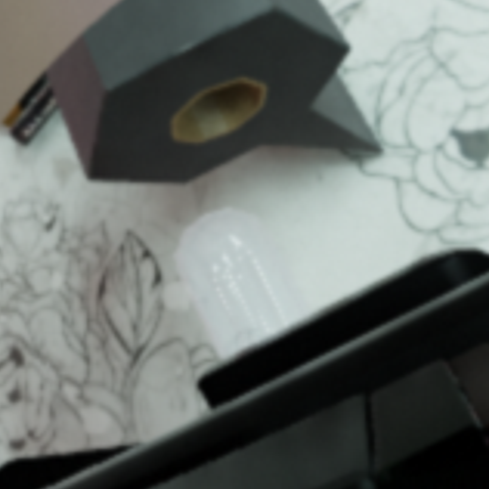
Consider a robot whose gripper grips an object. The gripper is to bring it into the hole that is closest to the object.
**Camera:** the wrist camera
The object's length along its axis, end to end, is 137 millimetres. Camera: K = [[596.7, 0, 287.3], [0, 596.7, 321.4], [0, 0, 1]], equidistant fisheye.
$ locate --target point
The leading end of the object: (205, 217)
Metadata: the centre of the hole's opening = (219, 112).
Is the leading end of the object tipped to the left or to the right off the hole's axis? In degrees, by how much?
left, 1 degree

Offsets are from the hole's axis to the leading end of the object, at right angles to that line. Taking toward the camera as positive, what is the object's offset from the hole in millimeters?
6.4 mm

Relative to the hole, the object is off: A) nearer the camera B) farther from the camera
A

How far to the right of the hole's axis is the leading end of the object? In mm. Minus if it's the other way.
-11.4

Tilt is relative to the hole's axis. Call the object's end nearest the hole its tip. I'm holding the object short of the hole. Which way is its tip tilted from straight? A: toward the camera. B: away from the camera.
A

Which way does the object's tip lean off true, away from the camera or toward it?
Toward
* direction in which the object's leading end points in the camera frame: [-0.45, -0.89, -0.01]
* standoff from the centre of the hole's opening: 21.5 mm
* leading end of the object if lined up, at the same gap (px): (264, 200)
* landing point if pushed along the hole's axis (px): (161, 124)
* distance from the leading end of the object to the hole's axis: 13.1 mm
